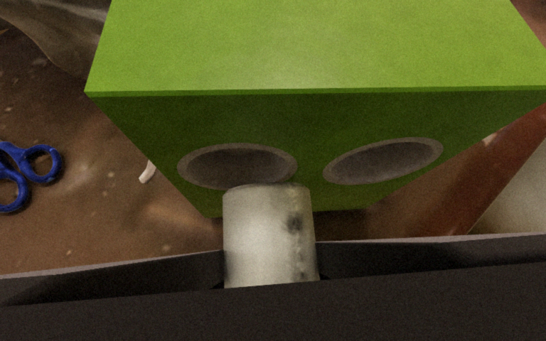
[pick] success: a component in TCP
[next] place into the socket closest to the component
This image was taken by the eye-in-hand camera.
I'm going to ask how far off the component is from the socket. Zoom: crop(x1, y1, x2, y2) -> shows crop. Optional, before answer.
crop(130, 40, 380, 290)
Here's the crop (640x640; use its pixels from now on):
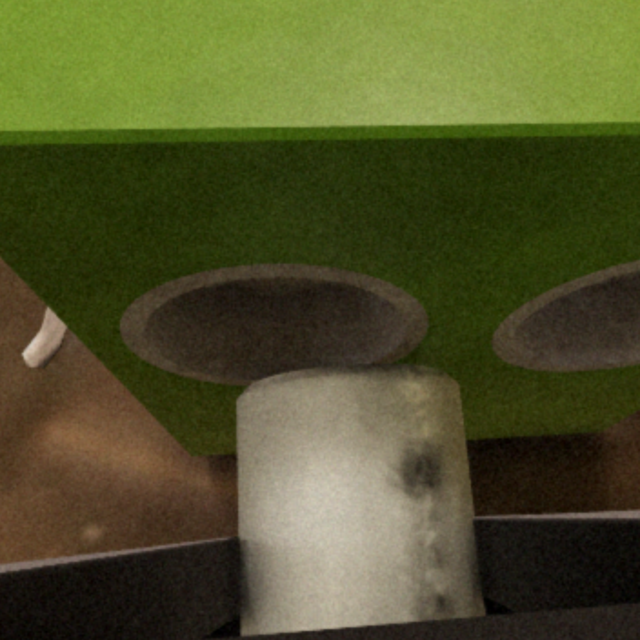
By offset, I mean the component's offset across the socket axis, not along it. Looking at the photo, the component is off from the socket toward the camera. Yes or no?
No
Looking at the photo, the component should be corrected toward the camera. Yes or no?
Yes
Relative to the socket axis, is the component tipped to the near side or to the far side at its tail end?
far side
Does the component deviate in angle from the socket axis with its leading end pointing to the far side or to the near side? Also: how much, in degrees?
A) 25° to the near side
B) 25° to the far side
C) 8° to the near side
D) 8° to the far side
C
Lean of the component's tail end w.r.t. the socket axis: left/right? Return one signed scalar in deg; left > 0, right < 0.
-1
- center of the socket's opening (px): [279, 338]
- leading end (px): [347, 386]
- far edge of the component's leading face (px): [344, 403]
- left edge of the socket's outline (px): [148, 344]
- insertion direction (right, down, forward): [-0.07, -0.92, 0.39]
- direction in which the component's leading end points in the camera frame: [-0.07, -0.96, 0.26]
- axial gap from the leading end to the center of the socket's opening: 3.1 mm
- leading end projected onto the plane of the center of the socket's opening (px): [346, 367]
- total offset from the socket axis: 15.9 mm
